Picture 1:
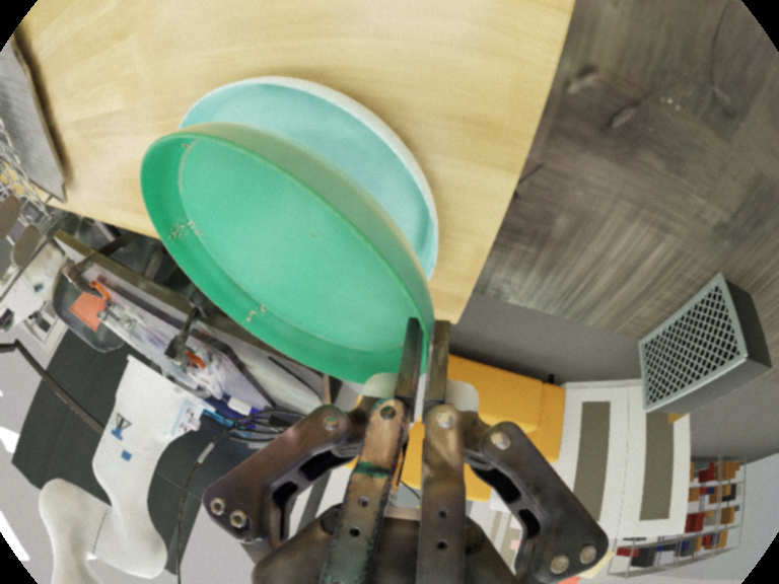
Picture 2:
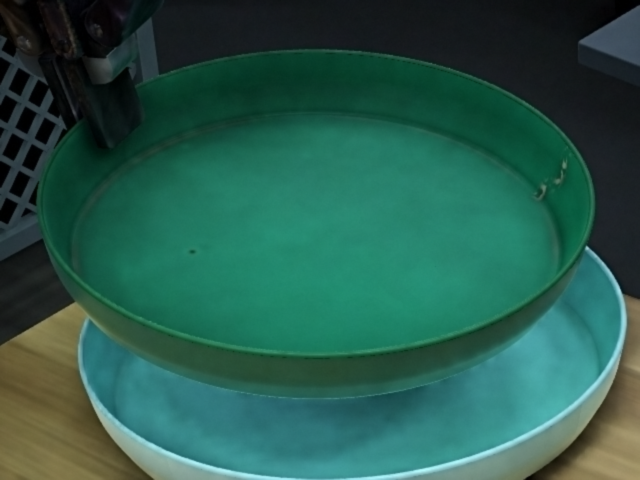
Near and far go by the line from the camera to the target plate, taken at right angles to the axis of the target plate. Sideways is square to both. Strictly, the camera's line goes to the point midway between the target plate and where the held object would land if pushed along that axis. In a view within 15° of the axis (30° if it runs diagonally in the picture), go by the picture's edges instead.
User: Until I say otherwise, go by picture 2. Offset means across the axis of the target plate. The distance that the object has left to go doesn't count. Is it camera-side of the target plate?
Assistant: No.
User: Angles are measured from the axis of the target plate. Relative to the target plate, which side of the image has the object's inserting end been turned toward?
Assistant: Left
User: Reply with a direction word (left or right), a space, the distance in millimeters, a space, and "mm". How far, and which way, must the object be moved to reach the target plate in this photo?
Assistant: right 9 mm
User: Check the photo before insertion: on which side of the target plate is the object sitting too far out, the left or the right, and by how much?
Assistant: The left, 9 mm
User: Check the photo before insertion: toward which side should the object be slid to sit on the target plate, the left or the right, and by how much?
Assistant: The right, 9 mm
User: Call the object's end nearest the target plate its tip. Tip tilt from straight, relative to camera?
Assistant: 5° away from the camera.
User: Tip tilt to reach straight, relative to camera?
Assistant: 5° toward the camera.
